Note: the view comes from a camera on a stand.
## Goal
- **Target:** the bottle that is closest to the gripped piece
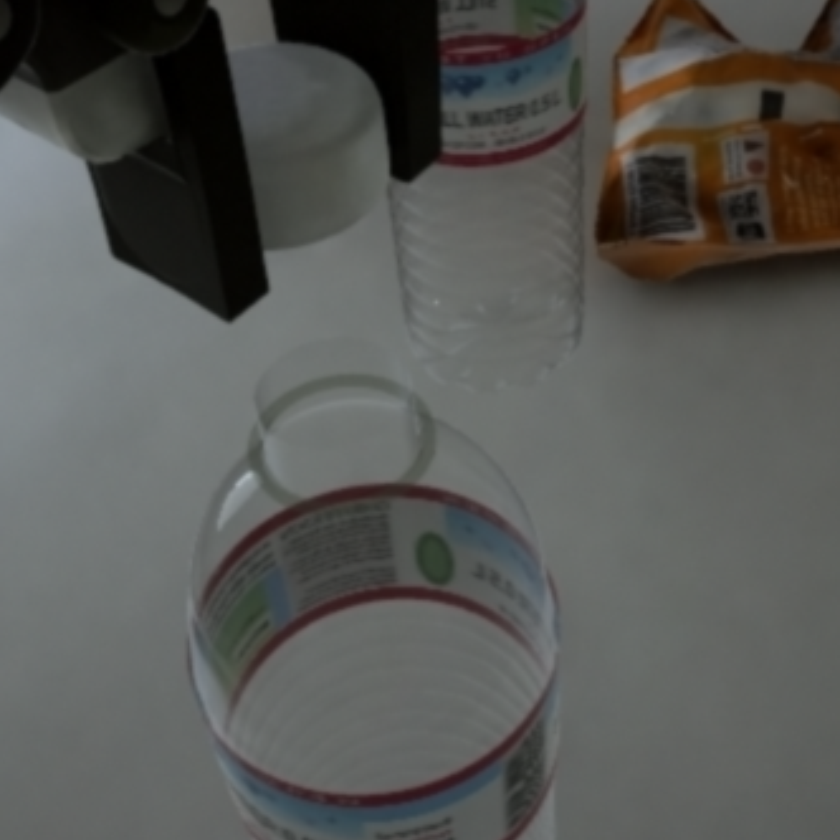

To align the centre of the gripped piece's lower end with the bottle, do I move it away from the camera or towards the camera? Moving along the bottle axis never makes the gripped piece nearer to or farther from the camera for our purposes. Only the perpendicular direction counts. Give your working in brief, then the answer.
Lower end at (277,179), bottle at (332,391)
Gap along the axis ≈ 32.9 mm
Pushed straight on, it lands at (315,367)
Its miss has a component of 26.4 px away from the camera
Scale that way ≈ 4.85 px/mm
Offset = 26.4 / 4.85 = 5.4 mm
Answer: towards
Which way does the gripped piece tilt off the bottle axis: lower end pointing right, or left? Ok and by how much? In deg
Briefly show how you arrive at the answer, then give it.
Lower end at (277,179)
10 mm back along its center line: (266,111)
If it were straight, that would be at (263,110)
The difference has a component of 2.7 px right
At about 8.38 px/mm, that's 2.7 / 8.38 = 0.3 mm
Its tail end leans asin(0.3 / 10) = 2° that way, so its lower end points left
Answer: left, 2 degrees
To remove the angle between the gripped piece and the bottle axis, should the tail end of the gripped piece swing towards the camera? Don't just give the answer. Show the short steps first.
If it were straight, the gripped piece would be seen about 55° from end-on
It's seen about 53° from end-on
Its tail end leans 55 - 53 = 2° towards the camera, so its lower end points away from the camera
Answer: no
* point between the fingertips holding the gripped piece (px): (288,208)
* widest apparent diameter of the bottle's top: 159 px
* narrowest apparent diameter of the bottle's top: 110 px
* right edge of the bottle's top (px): (410,376)
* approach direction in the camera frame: [0.07, 0.68, 0.73]
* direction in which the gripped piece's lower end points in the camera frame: [0.04, 0.66, 0.75]
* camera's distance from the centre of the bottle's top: 18.8 cm
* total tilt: 2 degrees
